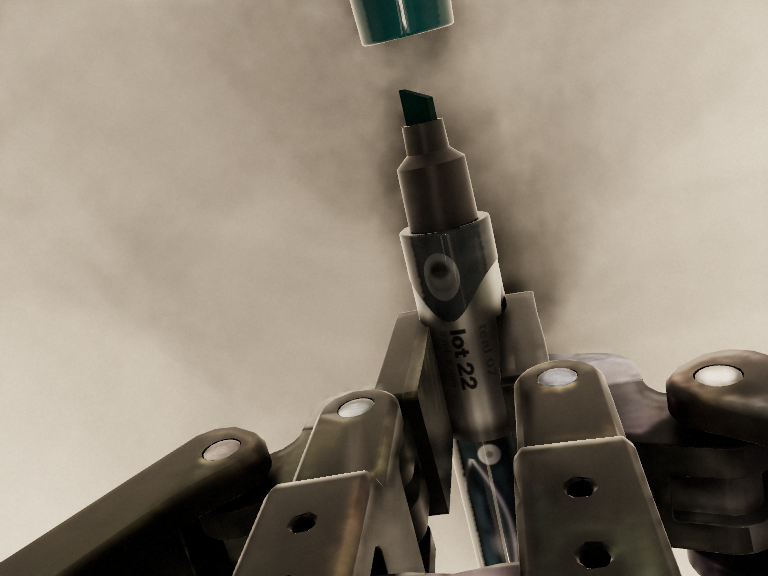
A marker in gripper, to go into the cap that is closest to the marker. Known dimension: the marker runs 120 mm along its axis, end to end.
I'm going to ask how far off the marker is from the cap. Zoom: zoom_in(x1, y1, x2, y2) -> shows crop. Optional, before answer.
zoom_in(250, 0, 520, 270)
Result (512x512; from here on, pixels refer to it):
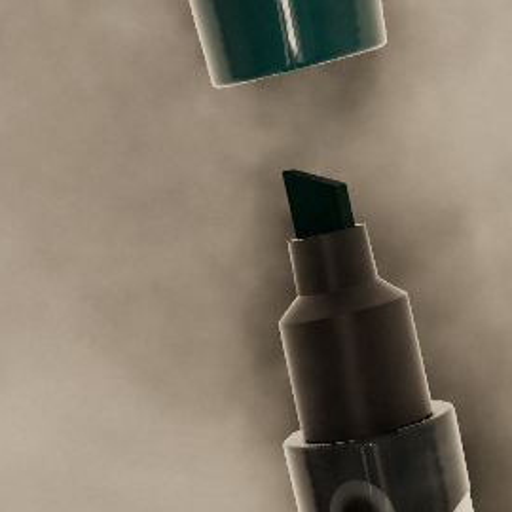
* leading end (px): (303, 166)
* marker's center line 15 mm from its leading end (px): (338, 329)
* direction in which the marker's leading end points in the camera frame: [-0.23, -0.94, -0.24]
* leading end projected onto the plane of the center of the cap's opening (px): (282, 72)
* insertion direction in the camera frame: [-0.23, -0.91, -0.34]
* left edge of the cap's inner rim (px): (227, 85)
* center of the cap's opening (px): (300, 67)
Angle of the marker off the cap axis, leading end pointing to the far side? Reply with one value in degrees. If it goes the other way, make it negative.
6
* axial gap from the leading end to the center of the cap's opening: 8.2 mm
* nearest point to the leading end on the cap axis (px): (319, 157)
